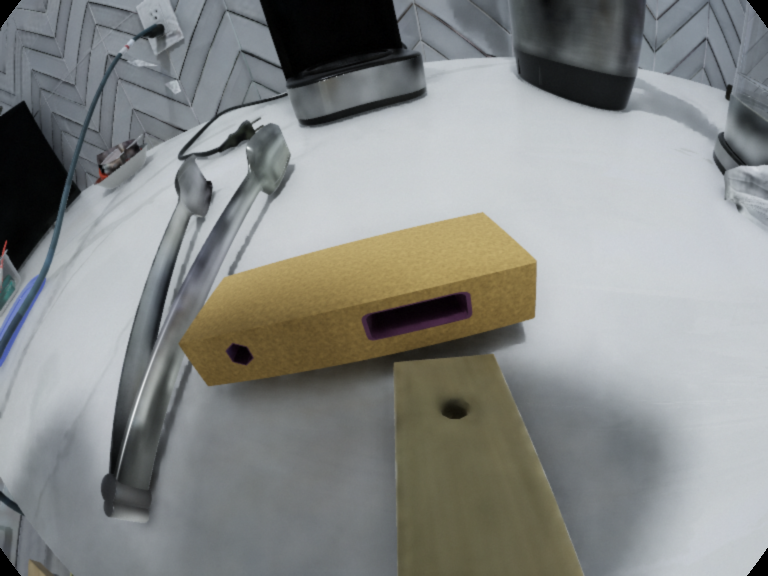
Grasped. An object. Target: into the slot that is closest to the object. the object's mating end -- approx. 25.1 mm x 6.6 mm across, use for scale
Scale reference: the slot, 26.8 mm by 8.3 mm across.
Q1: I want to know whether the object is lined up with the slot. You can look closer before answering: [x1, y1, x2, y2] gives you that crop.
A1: [240, 196, 620, 576]
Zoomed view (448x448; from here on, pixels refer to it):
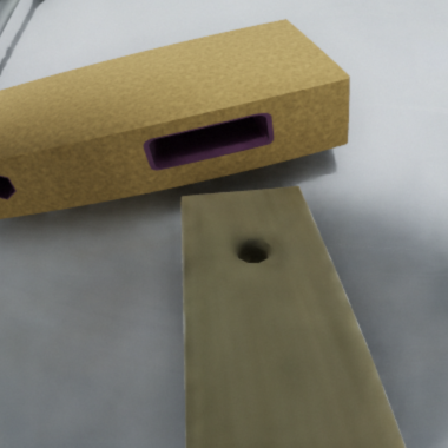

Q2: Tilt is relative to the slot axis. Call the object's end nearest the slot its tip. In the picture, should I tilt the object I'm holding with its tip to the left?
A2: Yes

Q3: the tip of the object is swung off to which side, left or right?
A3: right

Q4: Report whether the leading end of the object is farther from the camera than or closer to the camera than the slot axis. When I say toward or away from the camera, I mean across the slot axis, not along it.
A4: farther

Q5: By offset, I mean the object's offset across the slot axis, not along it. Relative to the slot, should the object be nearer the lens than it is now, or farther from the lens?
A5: Nearer

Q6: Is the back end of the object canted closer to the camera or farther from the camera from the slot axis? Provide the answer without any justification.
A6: closer

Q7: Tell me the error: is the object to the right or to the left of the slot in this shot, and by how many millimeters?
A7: To the right, 3.0 millimeters

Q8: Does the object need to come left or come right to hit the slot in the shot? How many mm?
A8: Left, 3.0 mm

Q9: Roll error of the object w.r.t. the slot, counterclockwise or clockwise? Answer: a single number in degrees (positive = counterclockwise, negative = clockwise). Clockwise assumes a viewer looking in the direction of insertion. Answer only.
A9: -9

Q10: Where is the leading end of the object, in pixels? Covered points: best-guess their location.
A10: [241, 201]

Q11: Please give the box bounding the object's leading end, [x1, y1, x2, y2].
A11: [180, 183, 300, 217]

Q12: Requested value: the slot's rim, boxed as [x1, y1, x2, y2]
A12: [147, 112, 269, 169]

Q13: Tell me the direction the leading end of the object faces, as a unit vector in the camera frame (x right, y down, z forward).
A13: [0.04, -0.29, 0.96]

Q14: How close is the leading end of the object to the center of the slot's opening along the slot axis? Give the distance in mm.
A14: 12.5 mm

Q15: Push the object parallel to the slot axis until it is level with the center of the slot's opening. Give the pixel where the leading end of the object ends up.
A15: [230, 164]

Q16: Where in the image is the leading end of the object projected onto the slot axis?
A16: [219, 178]
